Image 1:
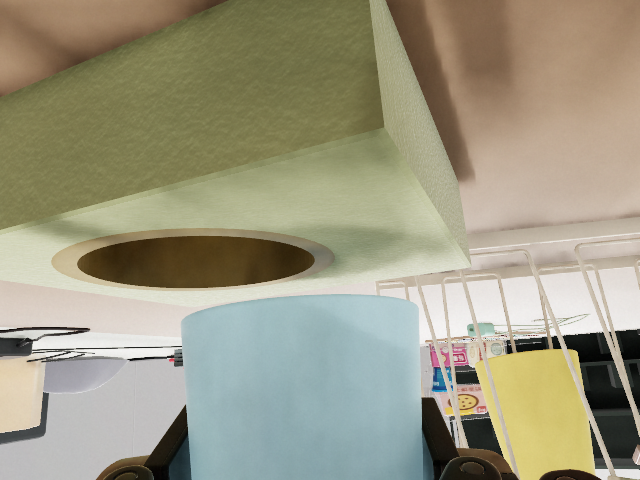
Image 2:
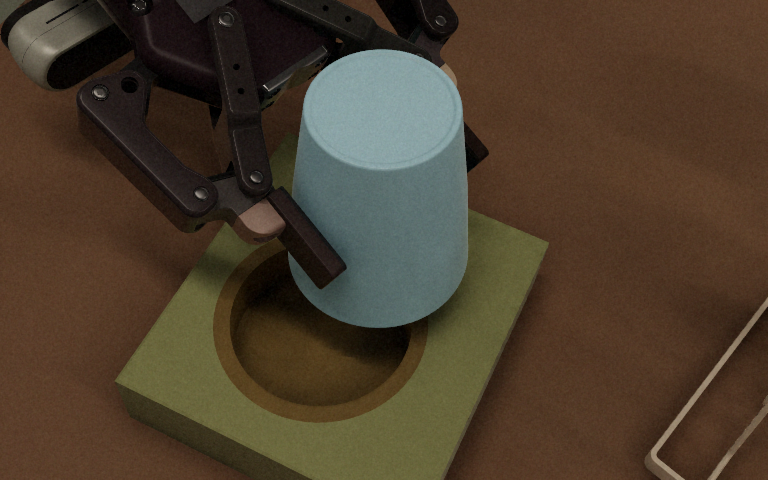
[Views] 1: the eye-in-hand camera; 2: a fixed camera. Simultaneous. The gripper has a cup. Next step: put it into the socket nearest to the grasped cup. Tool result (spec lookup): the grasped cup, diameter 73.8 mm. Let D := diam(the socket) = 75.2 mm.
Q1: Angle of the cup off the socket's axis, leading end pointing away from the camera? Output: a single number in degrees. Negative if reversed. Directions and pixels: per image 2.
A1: -2

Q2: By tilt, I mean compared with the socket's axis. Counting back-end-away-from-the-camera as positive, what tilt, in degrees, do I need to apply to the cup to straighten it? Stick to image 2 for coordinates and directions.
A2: -2 degrees

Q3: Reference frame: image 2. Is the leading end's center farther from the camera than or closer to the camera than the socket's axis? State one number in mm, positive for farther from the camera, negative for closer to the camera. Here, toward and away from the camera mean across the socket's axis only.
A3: 23.7

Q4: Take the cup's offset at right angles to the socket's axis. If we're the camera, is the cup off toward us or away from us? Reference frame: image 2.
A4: away from us

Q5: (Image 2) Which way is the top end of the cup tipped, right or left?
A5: It's tipped left.

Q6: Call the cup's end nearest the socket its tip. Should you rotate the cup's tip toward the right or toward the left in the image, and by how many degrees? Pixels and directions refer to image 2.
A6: Toward the left, 2°
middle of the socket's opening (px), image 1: (202, 267)
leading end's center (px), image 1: (300, 317)
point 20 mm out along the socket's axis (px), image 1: (202, 328)
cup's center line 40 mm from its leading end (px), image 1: (308, 455)
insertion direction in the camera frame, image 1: [-0.07, -0.96, 0.27]
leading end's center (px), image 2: (378, 249)
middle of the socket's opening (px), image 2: (321, 320)
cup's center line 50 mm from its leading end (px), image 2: (381, 172)
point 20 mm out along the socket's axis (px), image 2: (321, 296)
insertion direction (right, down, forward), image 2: [-0.06, 0.53, 0.84]
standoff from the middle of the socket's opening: 19.2 mm
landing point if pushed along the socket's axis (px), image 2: (375, 272)
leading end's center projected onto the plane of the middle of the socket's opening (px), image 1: (297, 259)

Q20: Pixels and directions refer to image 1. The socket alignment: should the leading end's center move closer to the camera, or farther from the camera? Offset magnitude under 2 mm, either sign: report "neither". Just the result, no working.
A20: farther

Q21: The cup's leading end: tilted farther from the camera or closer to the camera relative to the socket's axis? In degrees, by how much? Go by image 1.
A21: farther, 3°

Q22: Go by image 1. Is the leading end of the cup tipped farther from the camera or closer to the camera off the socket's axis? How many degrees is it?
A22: farther, 3°
